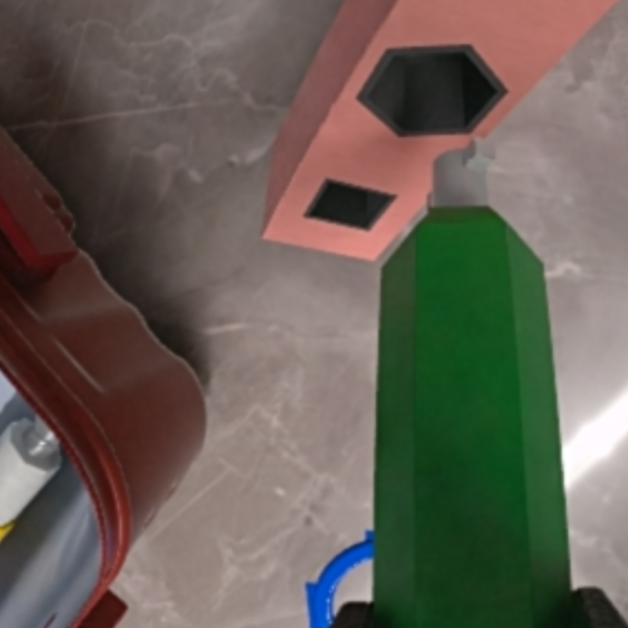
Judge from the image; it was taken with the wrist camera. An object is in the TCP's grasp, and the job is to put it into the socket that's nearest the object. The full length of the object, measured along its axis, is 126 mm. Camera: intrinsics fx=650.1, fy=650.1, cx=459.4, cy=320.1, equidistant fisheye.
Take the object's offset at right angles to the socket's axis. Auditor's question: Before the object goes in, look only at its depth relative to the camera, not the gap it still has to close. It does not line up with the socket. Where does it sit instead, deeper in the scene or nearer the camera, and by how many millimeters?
Nearer the camera, 2 mm
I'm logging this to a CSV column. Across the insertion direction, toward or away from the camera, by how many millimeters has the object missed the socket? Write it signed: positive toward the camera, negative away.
2
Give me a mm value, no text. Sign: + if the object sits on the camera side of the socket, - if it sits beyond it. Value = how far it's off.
2
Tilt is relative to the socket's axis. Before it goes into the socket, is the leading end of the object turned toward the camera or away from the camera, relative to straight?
away
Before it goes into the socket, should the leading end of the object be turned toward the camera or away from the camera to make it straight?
toward
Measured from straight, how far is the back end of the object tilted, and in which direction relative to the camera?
6°, toward the camera
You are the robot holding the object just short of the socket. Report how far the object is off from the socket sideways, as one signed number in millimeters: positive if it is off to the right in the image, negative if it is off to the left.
+6 mm
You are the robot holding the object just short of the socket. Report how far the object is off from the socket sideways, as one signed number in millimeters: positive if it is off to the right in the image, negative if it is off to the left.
+6 mm
